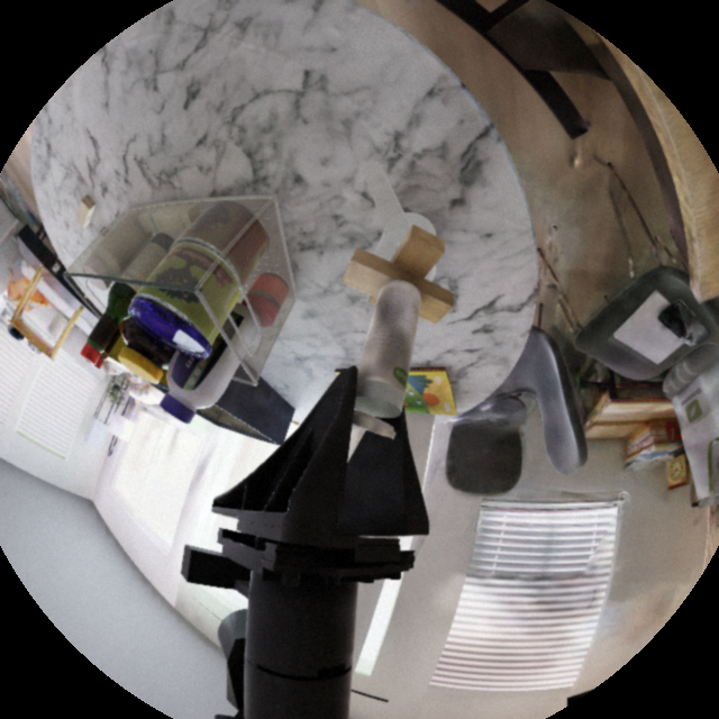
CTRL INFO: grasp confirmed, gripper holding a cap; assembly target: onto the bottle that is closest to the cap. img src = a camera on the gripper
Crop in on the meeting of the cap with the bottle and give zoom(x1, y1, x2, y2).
zoom(320, 370, 450, 500)
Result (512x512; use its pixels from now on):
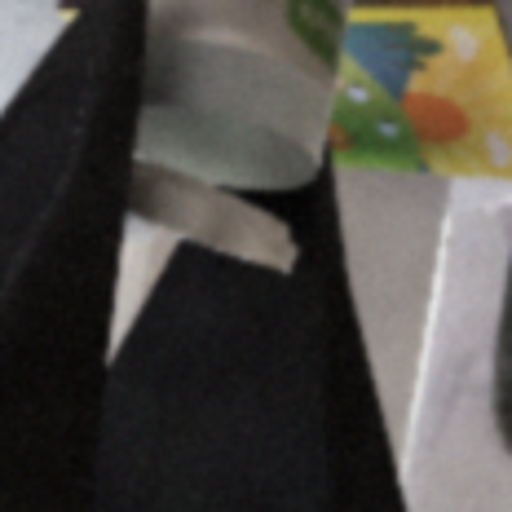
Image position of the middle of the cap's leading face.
x=179, y=184
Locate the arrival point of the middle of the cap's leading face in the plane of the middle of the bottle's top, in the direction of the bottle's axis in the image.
x=188, y=149
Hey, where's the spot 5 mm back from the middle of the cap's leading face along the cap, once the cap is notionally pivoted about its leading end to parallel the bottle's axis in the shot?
x=170, y=219
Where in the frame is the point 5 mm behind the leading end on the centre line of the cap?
x=166, y=219
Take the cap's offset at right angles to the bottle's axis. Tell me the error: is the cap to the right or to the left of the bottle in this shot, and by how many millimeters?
To the left, 3.4 millimeters
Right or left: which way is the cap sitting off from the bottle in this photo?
left
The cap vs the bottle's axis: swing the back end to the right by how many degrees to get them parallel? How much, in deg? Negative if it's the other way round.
+6
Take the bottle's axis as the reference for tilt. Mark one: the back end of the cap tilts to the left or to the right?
left
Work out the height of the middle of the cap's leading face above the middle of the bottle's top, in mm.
5.0
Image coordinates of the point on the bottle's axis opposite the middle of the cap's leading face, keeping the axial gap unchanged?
x=205, y=186
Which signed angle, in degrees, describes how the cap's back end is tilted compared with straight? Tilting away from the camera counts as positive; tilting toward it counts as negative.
+11°
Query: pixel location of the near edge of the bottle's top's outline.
x=225, y=113
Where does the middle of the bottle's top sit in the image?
x=214, y=151
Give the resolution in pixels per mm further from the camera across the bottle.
2.6
